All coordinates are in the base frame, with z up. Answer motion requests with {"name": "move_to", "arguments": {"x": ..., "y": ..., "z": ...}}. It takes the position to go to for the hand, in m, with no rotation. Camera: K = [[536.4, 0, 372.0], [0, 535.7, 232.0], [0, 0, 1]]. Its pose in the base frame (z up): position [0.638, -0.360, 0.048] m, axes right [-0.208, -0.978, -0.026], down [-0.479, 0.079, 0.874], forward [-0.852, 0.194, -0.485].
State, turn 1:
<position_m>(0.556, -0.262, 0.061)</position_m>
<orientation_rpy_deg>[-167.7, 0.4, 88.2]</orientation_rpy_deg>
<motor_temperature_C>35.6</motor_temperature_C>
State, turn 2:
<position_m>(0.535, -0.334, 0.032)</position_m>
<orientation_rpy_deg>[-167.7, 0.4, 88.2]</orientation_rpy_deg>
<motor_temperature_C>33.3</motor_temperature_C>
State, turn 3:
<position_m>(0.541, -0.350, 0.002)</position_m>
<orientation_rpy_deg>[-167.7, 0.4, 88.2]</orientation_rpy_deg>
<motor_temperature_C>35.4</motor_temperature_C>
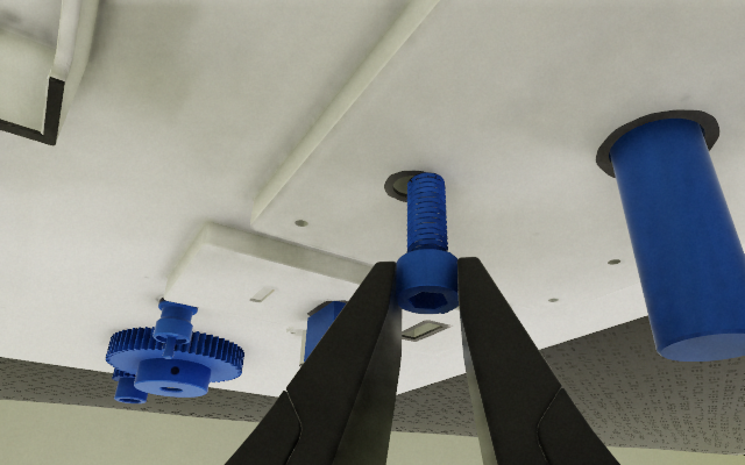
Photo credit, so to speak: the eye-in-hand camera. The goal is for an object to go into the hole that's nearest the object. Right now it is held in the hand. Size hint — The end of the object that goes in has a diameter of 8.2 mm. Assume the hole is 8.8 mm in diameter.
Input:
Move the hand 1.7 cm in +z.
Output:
{"name": "move_to", "arguments": {"x": 0.541, "y": -0.350, "z": 0.019}}
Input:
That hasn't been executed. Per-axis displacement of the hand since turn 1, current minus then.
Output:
(-0.015, -0.088, -0.059)
